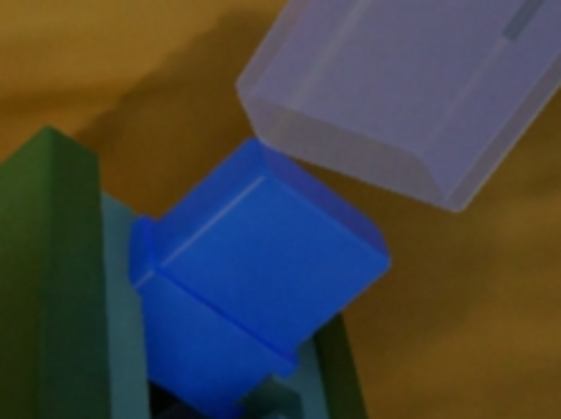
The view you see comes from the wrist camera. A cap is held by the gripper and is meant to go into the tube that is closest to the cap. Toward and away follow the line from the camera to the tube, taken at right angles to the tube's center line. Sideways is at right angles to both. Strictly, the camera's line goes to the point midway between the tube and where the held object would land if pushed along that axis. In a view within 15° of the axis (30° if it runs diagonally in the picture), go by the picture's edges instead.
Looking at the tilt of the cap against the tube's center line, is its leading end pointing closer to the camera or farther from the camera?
Farther
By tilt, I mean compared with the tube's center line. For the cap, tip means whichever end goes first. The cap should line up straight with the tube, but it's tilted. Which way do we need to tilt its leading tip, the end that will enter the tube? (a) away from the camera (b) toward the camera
b
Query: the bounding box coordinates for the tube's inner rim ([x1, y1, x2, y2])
[243, 91, 451, 205]
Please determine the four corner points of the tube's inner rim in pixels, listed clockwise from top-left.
[243, 91], [418, 153], [451, 205], [268, 143]
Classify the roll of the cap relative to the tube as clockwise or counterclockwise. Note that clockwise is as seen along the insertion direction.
Counterclockwise
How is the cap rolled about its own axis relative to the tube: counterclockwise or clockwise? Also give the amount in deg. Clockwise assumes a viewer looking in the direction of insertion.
8° counterclockwise
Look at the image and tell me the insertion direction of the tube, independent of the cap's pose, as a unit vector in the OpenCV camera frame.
[0.45, -0.78, -0.43]
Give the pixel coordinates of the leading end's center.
[325, 198]
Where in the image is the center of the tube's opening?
[347, 149]
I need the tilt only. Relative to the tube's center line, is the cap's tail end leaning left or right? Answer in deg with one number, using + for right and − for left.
-12
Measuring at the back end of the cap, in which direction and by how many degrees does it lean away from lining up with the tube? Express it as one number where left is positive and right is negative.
+12°
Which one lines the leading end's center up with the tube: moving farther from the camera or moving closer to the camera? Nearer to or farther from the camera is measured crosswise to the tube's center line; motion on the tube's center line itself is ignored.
Closer
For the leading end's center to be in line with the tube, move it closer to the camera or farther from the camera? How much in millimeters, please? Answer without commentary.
6 mm closer
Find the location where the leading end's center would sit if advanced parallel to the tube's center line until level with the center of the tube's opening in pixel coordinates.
[385, 113]
